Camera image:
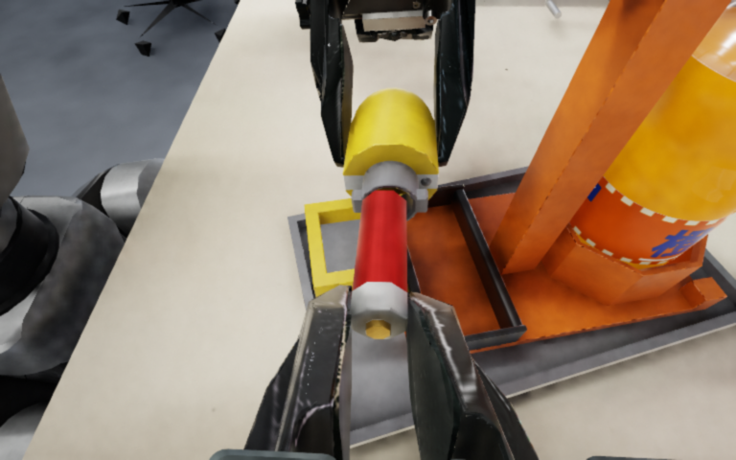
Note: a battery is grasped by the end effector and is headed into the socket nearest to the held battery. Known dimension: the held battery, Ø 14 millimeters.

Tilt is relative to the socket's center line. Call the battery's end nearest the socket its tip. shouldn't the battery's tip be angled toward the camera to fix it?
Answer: yes
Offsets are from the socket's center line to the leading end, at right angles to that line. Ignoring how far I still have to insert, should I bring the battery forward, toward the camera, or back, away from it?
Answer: I should bring it back.
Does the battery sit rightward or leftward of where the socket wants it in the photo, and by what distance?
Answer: Leftward, 1.7 mm
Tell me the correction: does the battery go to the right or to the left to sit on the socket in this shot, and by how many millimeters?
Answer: To the right, 1.7 millimeters
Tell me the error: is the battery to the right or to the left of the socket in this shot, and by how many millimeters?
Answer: To the left, 1.7 millimeters
